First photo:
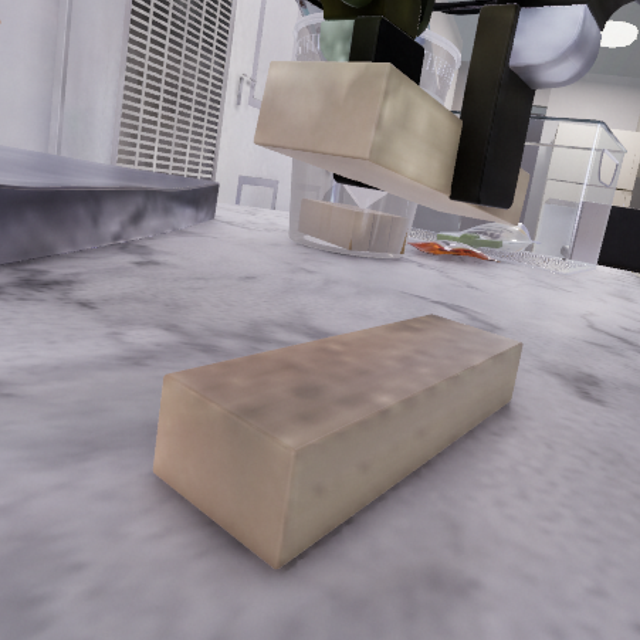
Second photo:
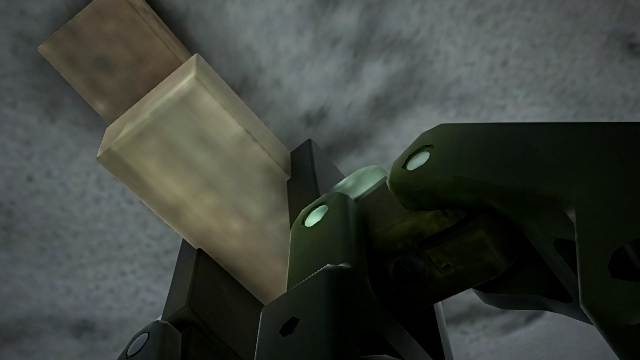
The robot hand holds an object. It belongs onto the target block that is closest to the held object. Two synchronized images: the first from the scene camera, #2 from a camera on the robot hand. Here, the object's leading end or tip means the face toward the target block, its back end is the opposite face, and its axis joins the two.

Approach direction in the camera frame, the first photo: [-0.17, 0.98, 0.13]
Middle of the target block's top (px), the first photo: (391, 353)
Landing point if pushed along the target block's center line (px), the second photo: (269, 160)
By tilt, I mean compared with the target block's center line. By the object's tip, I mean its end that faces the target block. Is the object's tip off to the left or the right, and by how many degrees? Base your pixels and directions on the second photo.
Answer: The left, 4.2°
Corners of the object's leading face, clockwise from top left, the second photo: (105, 128), (197, 51), (407, 277), (327, 332)
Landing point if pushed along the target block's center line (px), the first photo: (393, 320)
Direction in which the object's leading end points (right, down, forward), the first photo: [-0.22, 0.97, 0.05]
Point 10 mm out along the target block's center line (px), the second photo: (175, 147)
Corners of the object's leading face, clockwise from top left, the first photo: (251, 143), (367, 160), (518, 226), (438, 211)
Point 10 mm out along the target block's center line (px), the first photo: (400, 301)
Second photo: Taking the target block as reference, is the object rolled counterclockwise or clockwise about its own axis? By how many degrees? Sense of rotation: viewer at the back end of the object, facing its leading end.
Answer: 1.4° counterclockwise
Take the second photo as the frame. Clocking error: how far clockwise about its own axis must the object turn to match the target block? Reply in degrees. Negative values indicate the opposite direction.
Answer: +1.4
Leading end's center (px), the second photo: (270, 209)
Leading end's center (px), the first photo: (415, 194)
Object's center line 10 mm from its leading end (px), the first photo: (425, 150)
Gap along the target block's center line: 2.95 cm
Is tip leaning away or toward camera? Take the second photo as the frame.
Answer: toward
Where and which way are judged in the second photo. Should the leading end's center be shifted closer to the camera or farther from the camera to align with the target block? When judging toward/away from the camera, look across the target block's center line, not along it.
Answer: Closer
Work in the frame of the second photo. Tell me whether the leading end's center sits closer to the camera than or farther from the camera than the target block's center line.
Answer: Farther
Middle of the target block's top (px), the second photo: (180, 133)
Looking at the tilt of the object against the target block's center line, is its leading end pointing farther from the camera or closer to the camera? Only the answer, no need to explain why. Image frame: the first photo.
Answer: Closer
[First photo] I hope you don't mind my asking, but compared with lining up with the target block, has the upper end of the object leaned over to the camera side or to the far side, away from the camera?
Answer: Far side
